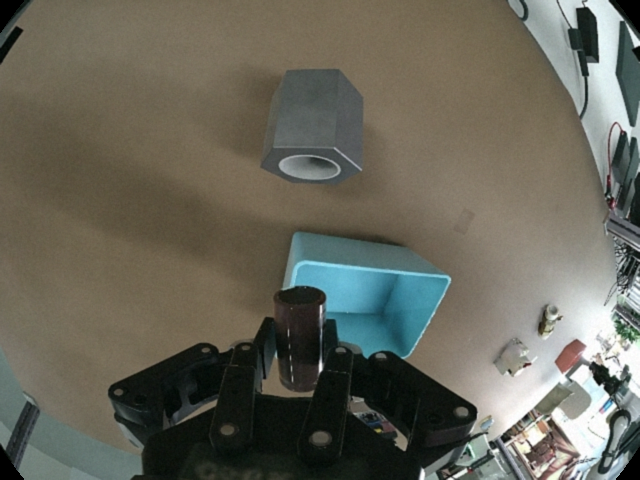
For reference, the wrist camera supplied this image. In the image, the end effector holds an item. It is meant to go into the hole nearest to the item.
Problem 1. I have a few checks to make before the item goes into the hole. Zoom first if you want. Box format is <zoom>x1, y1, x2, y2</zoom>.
<zoom>220, 100, 600, 480</zoom>
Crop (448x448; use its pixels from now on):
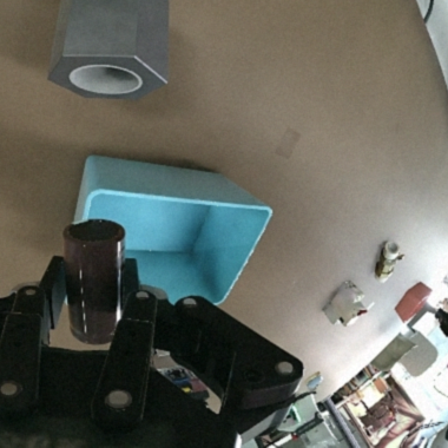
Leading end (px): (93, 229)
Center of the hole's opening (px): (105, 80)
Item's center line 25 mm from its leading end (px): (94, 275)
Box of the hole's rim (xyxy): [72, 66, 139, 92]
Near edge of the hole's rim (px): (107, 66)
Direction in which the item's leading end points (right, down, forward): [0.01, -0.98, -0.22]
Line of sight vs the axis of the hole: 67°
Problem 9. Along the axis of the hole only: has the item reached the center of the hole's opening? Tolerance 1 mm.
No
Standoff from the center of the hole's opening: 70.0 mm
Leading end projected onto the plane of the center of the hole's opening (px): (106, 84)
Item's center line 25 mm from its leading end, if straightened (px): (90, 282)
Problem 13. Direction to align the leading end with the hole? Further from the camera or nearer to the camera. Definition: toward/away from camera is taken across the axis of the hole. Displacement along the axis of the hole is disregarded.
Nearer
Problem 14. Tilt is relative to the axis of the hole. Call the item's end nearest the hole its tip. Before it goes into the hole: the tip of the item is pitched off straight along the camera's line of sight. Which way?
Toward the lens
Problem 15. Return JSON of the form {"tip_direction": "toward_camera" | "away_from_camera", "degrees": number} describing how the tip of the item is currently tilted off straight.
{"tip_direction": "toward_camera", "degrees": 20}
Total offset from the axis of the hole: 4.8 mm
